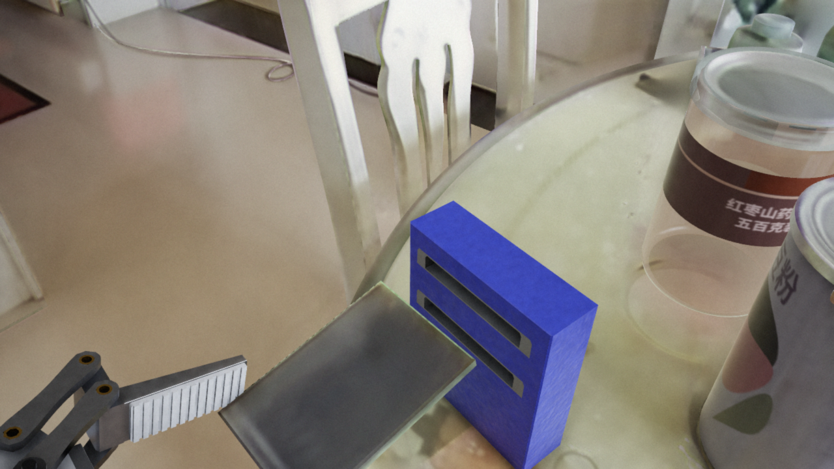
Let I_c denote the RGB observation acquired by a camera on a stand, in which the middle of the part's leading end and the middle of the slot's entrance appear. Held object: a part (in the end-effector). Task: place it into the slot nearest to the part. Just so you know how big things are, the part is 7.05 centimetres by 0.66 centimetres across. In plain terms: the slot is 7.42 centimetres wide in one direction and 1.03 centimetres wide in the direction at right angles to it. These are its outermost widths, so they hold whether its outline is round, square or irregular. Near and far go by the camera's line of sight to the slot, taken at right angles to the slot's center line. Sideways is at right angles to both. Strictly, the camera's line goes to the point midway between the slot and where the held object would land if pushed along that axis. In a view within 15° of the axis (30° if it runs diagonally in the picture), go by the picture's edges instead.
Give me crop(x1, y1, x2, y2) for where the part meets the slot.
crop(140, 19, 590, 469)
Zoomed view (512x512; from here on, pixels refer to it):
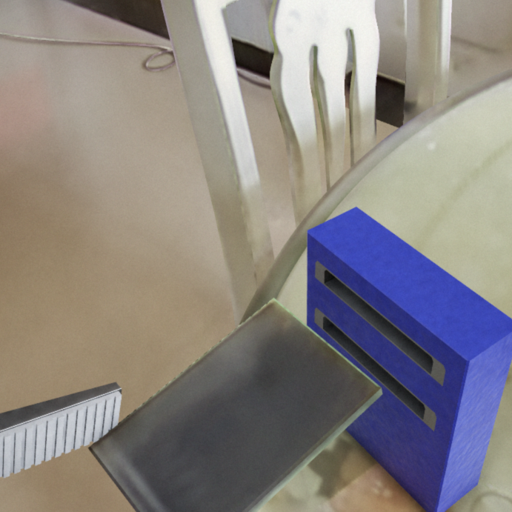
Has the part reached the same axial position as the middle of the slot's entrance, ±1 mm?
no
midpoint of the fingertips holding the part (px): [177, 462]
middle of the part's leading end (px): [324, 342]
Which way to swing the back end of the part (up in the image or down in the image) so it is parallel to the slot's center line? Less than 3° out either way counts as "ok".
up
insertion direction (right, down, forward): [0.78, -0.39, 0.48]
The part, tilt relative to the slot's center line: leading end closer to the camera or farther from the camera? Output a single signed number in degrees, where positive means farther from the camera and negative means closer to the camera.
-9.2
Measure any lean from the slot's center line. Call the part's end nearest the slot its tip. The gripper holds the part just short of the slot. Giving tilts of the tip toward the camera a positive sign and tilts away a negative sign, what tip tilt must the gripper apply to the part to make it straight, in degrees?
-9.2°
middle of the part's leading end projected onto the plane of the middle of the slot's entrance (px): [373, 313]
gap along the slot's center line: 0.0290 m
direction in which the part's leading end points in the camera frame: [0.73, -0.58, 0.36]
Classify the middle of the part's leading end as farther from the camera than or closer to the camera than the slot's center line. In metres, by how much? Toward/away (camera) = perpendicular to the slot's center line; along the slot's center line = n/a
0.0012 m closer
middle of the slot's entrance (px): [374, 318]
